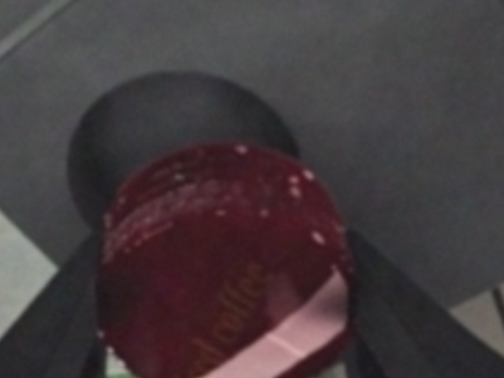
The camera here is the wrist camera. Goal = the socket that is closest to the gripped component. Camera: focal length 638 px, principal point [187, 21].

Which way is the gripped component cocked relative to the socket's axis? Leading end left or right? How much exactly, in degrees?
Left, 5 deg
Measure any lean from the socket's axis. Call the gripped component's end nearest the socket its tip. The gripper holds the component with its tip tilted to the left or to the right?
The tip is tilted to the left.
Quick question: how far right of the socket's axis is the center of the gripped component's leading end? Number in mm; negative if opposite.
7.8
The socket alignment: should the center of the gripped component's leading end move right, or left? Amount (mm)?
Left, 7.8 mm
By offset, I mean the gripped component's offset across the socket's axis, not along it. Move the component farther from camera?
No
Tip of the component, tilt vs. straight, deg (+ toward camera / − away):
2°
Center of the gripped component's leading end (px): [222, 234]
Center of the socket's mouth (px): [183, 179]
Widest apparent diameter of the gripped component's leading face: 231 px
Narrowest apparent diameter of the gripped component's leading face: 183 px
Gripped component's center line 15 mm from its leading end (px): [226, 306]
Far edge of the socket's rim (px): [172, 274]
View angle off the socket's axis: 34 deg
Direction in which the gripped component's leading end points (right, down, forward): [0.01, -0.39, 0.92]
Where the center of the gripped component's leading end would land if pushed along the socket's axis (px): [225, 192]
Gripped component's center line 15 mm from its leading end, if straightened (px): [217, 302]
